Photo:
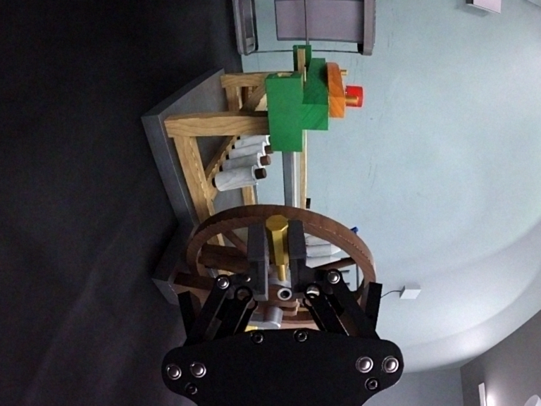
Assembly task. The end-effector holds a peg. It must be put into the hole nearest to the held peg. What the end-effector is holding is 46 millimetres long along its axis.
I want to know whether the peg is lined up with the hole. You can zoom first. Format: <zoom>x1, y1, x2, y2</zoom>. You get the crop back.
<zoom>240, 220, 340, 320</zoom>
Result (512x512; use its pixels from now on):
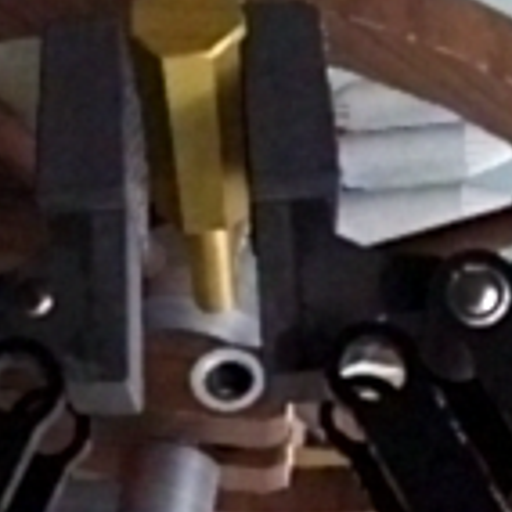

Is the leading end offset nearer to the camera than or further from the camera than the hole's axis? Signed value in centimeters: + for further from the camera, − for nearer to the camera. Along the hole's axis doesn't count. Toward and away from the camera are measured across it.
-0.24

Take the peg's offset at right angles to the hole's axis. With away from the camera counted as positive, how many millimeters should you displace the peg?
2.4 mm

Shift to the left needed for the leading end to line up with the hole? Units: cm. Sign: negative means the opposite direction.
-0.03

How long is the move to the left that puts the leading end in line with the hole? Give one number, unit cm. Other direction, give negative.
-0.03
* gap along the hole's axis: 2.23 cm

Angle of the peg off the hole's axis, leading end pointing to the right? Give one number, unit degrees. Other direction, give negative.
-1
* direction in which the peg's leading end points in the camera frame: [0.09, 0.75, 0.65]
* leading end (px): [215, 300]
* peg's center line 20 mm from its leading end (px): [205, 194]
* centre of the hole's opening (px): [227, 379]

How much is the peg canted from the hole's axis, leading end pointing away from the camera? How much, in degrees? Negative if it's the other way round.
1
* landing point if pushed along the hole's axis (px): [227, 395]
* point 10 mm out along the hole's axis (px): [222, 338]
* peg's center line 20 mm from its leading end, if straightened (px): [202, 192]
